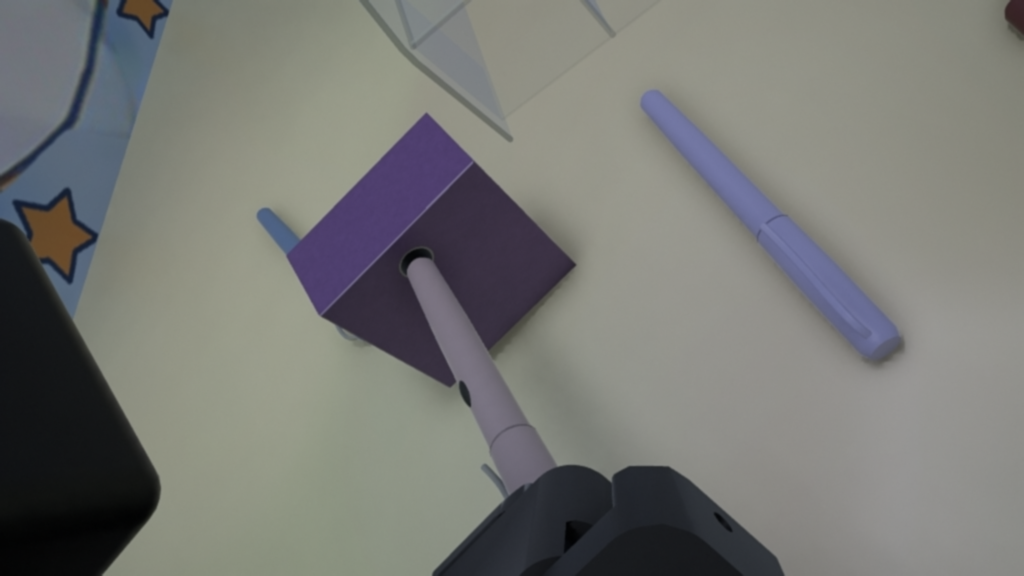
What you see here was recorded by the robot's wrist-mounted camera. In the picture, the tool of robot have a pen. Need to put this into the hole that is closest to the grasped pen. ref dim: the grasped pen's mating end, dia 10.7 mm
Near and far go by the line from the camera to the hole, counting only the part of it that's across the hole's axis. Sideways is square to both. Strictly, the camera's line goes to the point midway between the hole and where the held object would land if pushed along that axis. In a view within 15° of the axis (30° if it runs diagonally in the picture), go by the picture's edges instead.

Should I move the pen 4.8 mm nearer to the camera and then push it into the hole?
Not yet. That move goes the wrong way. Tilt the pen's rear end 5 degrees to the right and 9 degrees further from the camera, pivoting on its leading end. Shift the pen 4.8 mm further from the camera. Then slide it straight in.

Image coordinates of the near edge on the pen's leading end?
(413, 257)

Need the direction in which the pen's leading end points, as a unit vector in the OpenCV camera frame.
[-0.37, -0.55, 0.75]

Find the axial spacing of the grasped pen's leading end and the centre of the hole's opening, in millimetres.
7.6 mm

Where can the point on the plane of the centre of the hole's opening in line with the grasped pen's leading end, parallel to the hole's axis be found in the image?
(410, 254)

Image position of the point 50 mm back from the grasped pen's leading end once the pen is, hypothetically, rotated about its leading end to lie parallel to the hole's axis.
(491, 364)
